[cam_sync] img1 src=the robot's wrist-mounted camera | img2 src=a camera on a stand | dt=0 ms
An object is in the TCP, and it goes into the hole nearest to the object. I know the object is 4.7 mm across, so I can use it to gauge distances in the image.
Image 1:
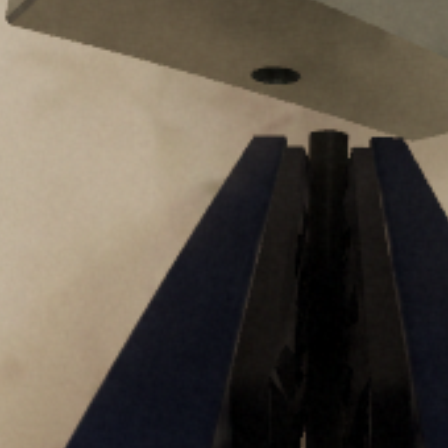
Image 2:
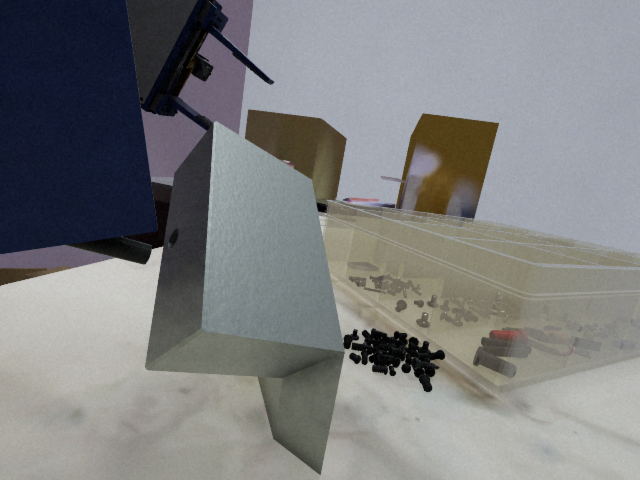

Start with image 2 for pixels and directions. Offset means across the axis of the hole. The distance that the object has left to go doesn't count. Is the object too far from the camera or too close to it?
Too close to the camera, by 5.3 mm.
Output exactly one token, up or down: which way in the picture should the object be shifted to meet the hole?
up
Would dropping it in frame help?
No
